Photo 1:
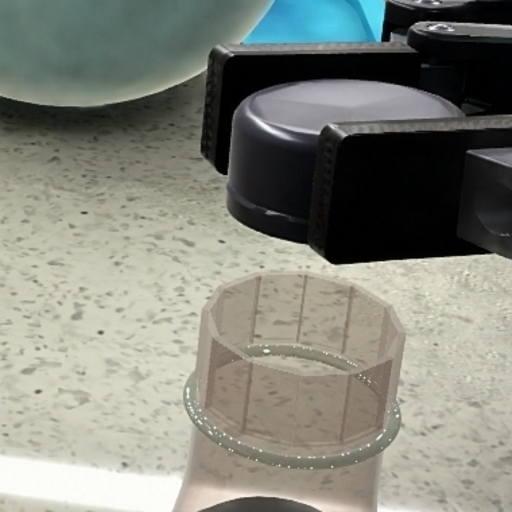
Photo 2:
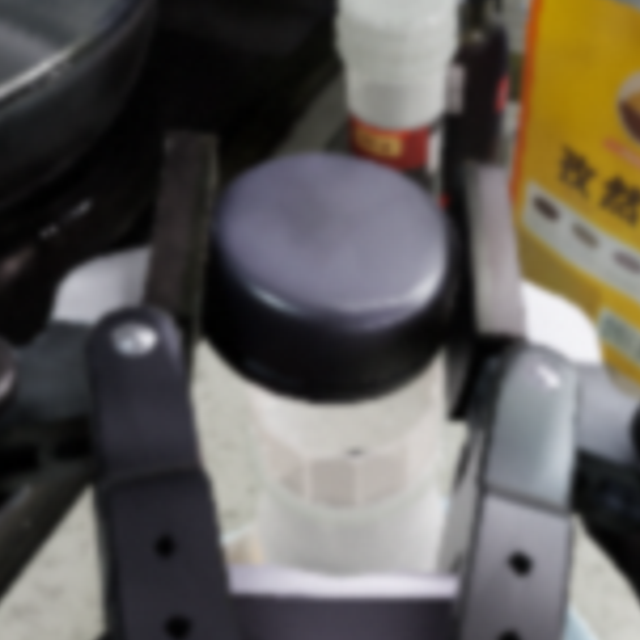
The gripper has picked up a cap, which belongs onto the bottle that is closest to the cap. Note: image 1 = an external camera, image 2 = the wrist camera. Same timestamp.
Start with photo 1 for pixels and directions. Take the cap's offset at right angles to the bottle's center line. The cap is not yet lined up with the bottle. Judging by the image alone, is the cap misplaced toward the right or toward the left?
Toward the right
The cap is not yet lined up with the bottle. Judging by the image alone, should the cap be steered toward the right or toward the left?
Toward the left
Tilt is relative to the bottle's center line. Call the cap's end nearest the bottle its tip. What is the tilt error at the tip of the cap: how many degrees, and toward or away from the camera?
8° toward the camera
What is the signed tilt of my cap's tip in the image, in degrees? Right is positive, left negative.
5°
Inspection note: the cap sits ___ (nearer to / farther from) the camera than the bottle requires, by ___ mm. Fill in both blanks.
Nearer to, 1.4 mm
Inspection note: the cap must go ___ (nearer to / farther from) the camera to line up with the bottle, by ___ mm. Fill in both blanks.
Farther from, 1.4 mm
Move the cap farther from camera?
Yes
